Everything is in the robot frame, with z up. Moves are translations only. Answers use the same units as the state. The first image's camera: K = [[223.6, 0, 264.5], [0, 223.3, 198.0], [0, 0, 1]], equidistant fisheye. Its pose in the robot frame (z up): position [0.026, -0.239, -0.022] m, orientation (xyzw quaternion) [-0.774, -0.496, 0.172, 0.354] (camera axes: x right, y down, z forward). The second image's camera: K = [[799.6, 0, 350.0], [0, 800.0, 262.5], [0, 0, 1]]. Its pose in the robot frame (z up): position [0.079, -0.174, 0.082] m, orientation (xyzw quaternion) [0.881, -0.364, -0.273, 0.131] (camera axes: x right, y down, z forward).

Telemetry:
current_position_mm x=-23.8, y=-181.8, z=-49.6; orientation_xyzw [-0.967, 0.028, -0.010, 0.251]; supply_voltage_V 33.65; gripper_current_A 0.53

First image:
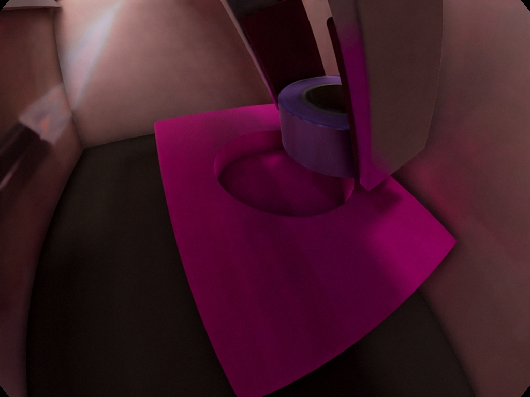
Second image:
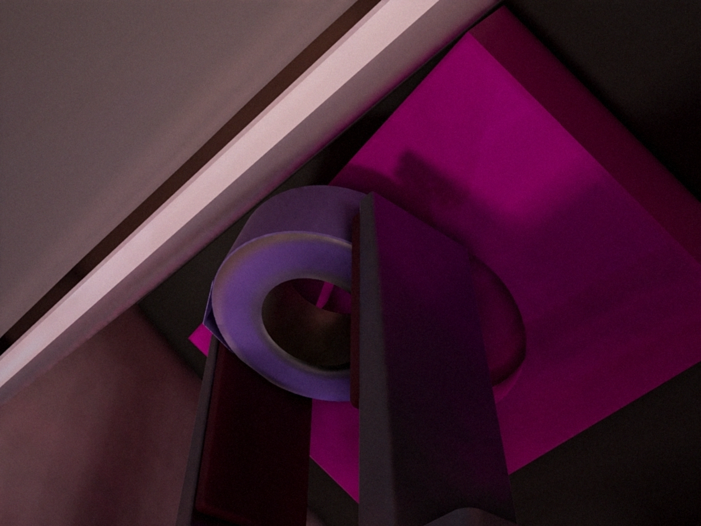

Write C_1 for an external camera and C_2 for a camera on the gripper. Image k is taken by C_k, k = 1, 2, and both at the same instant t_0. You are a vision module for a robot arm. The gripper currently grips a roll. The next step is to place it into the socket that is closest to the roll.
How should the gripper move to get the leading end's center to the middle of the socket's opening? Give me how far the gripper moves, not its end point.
x=-0.9, y=-22.4, z=-7.6

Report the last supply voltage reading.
33.65 V
